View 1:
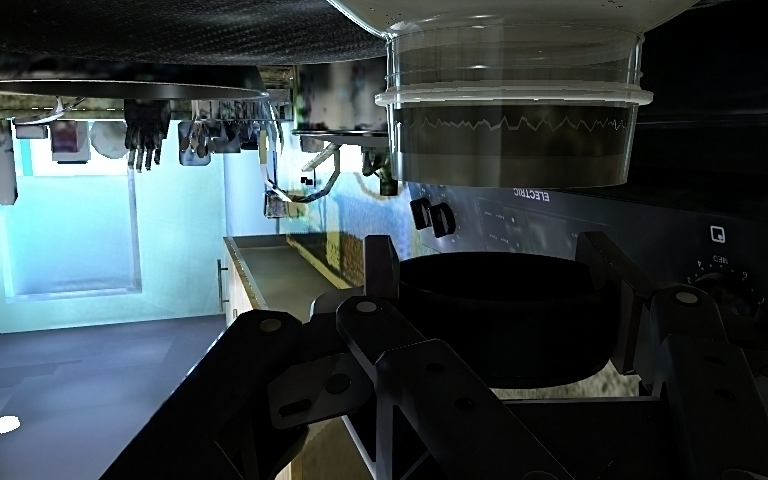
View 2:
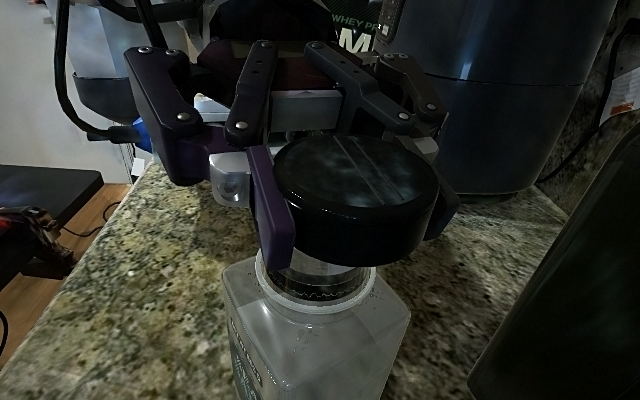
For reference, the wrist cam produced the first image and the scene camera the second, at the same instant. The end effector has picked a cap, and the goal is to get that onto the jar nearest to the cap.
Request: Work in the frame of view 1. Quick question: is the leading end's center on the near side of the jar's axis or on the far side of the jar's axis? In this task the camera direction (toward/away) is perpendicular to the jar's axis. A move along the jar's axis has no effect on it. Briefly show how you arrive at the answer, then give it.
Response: View 1: leading end at (497, 272), jar at (505, 178)
View 2: leading end at (347, 212), jar at (318, 235)
Let g be the gap along the axis, d the offset away from view 1's camera, and s the offset to the right in view 1
s ≈ -1.0 mm
In view 1 it looks 23.2 mm out along the axis: 1.0 g - 0.07 d = 23.2
In view 2 it looks 9.5 mm across the axis (right is positive): 0.61 d + 0.79 s = 9.5
Solving: g = 24.4 mm, d = 16.9 mm
Answer: Far side
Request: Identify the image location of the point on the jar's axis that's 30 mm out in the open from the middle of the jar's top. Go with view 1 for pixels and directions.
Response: (500, 313)
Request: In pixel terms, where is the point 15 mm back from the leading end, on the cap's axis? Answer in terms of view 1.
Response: (495, 330)
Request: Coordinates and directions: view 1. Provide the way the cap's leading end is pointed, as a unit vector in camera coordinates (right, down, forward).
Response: [0.00, -0.98, -0.17]
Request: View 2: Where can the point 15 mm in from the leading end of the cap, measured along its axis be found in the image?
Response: (353, 177)
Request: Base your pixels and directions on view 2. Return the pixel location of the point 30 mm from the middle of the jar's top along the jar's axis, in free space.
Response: (325, 177)
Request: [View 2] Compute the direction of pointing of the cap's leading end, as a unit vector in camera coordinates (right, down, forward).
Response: [-0.08, 0.82, 0.57]
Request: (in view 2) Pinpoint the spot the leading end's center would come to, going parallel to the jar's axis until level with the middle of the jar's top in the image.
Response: (340, 261)
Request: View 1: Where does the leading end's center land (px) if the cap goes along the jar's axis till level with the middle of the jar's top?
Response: (500, 173)
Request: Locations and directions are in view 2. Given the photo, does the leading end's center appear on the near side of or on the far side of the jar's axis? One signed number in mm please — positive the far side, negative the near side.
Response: -13.6
